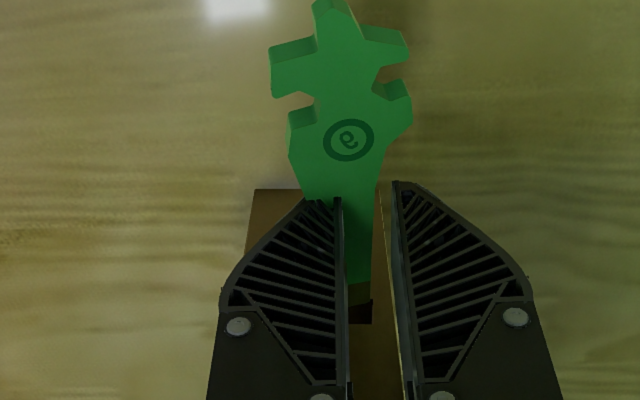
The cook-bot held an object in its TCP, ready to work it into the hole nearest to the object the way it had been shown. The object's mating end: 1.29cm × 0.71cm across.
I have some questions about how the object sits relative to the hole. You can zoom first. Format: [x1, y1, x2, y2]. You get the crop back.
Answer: [230, 90, 500, 360]
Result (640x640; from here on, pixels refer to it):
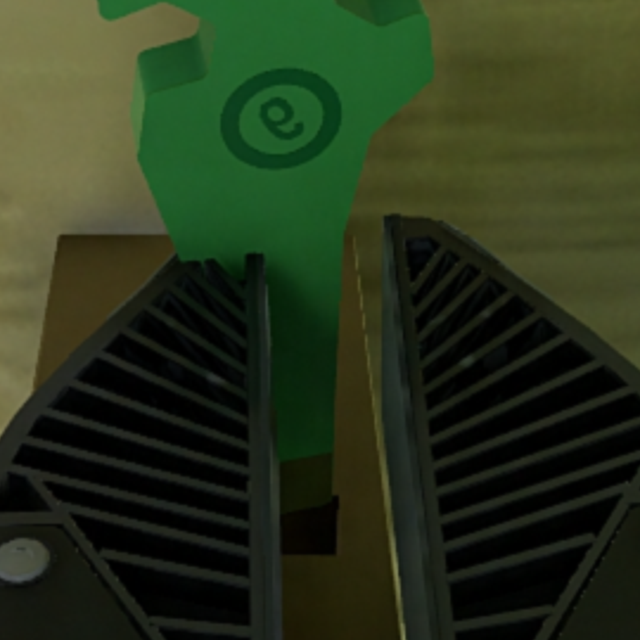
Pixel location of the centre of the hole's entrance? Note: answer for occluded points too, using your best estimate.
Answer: [267, 524]
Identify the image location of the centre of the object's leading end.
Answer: [266, 496]
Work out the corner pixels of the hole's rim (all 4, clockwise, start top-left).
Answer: [195, 494], [338, 494], [343, 555], [193, 554]
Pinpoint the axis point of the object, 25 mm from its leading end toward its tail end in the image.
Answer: [264, 330]
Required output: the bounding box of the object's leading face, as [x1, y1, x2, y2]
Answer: [208, 467, 325, 526]
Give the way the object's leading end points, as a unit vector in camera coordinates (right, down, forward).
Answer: [0.03, 0.77, 0.64]
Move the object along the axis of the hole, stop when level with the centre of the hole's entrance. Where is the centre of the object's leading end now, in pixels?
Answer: [265, 527]
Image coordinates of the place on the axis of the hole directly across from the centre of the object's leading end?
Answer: [268, 493]
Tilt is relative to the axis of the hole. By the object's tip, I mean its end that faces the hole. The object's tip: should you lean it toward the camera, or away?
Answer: toward
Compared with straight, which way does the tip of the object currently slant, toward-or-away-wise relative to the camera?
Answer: Away from the camera
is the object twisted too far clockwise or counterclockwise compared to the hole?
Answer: counterclockwise
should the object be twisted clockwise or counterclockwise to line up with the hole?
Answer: clockwise
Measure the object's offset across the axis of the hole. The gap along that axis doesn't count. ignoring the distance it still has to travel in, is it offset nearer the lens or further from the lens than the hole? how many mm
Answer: nearer the lens, 1 mm
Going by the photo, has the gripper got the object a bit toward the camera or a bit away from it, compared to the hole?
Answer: A bit toward the camera, 1 mm.
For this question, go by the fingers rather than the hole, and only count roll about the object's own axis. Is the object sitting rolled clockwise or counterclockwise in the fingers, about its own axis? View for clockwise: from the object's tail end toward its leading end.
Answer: counterclockwise
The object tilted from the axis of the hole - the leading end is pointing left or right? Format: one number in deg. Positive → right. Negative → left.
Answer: 1
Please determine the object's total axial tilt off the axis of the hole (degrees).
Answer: 10
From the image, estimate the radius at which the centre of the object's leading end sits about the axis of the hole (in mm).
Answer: 1
